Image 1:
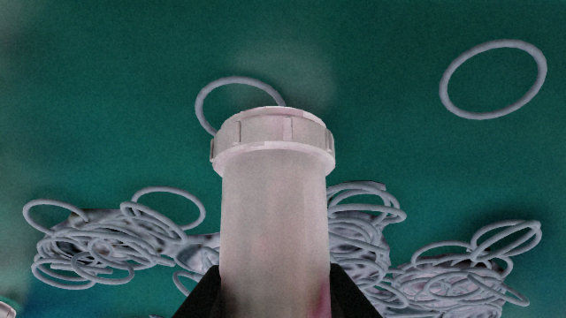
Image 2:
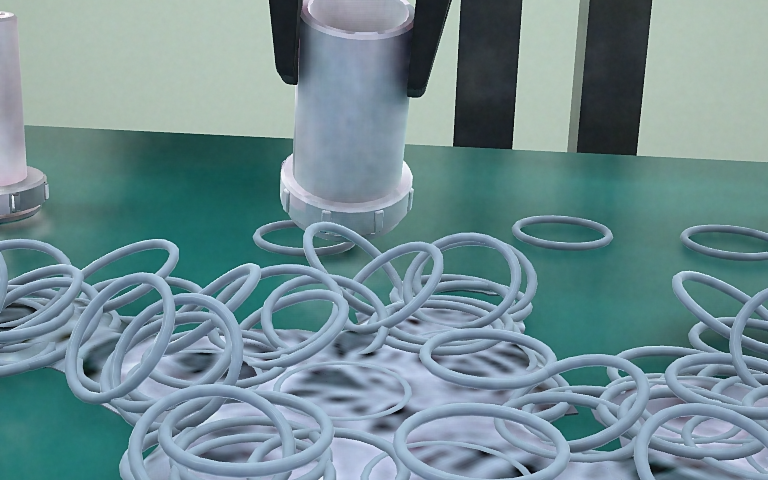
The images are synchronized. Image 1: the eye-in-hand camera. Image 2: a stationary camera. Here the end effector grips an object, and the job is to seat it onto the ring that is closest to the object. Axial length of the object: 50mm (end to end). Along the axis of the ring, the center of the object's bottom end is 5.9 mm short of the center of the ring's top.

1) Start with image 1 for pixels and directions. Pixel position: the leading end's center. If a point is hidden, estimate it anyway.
(273, 130)
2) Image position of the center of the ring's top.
(240, 114)
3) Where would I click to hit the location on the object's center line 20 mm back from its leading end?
(274, 206)
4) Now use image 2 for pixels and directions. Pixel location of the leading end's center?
(344, 210)
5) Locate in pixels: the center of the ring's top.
(305, 233)
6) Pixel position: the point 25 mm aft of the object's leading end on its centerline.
(351, 116)
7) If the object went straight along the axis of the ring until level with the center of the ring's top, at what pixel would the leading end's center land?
(343, 234)
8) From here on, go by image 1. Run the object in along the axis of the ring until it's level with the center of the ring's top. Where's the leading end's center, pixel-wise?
(274, 114)
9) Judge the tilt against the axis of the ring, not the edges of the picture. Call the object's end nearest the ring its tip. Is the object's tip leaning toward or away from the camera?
It's leaning toward the camera.
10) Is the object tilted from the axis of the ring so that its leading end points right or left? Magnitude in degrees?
5 deg left
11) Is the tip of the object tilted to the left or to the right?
The tip is tilted to the left.
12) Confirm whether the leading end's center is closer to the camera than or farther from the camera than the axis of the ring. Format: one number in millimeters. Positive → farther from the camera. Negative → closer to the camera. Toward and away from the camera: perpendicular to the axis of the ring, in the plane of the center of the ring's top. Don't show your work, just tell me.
-1.7
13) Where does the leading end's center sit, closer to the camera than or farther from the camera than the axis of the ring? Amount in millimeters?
1.7 mm closer
